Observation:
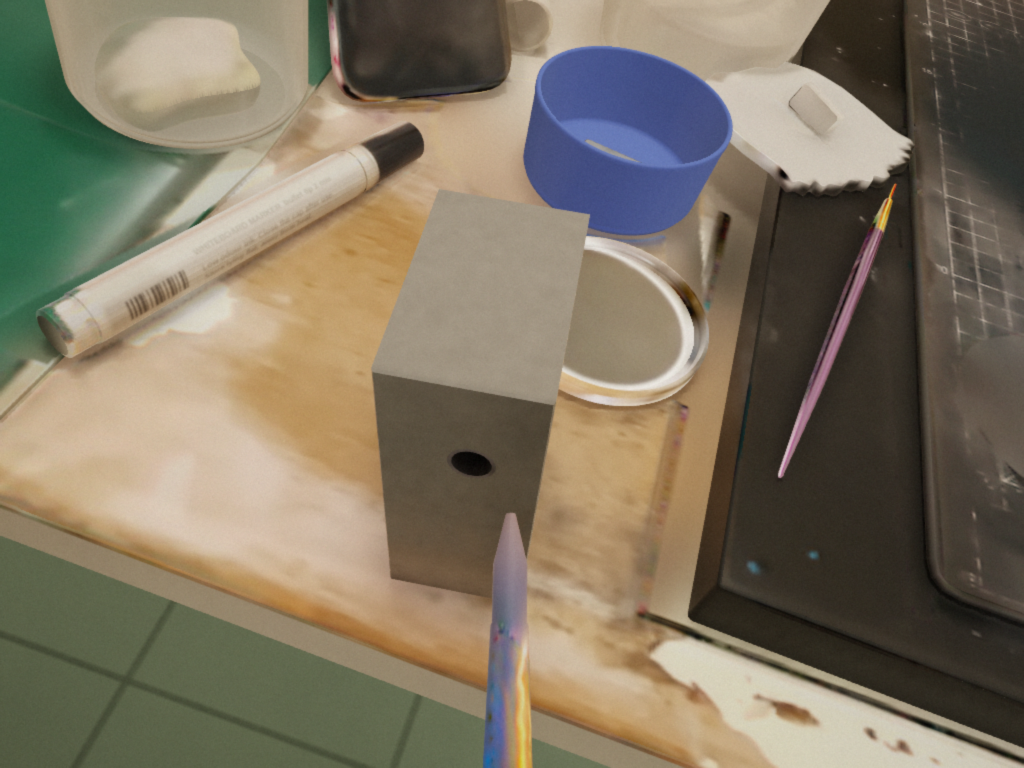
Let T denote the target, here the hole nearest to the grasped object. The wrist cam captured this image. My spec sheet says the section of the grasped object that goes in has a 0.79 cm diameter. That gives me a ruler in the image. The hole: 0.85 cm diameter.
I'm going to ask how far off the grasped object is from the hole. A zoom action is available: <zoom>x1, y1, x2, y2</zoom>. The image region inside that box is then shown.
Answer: <zoom>360, 410, 660, 710</zoom>
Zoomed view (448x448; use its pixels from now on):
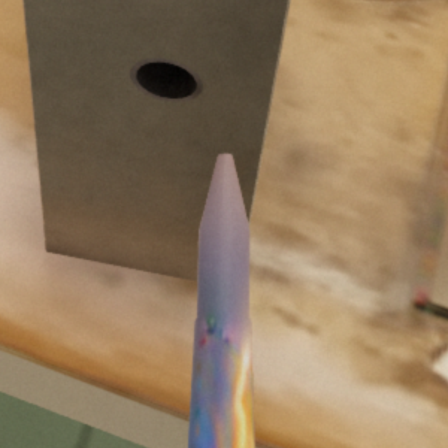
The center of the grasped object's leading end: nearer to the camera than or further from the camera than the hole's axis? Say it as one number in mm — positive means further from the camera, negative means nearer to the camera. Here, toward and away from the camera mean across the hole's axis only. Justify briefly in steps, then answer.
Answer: Leading end at (225, 155), hole at (166, 80)
Gap along the axis ≈ 8.6 mm
Pushed straight in, it lands at (235, 102)
Its miss has a component of 5.9 px further from the camera
Scale that way ≈ 4.0 px/mm
Offset = 5.9 / 4.0 = 1.5 mm
=> +1.5
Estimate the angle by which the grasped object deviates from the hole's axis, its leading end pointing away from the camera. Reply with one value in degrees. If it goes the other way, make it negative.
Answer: -13
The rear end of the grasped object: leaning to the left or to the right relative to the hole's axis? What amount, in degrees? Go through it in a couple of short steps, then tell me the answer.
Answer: Leading end at (225, 155)
30 mm back along its center line: (222, 390)
If it were straight, that would be at (181, 370)
The difference has a component of 47.7 px to the right
At about 8.23 px/mm, that's 47.7 / 8.23 = 5.8 mm
Its rear end leans asin(5.8 / 30) = 11° that way, so its leading end points to the left
=> right, 11 degrees
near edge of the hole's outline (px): (169, 63)
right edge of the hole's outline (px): (196, 87)
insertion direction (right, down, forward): [0.17, -0.75, 0.64]
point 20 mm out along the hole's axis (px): (134, 208)
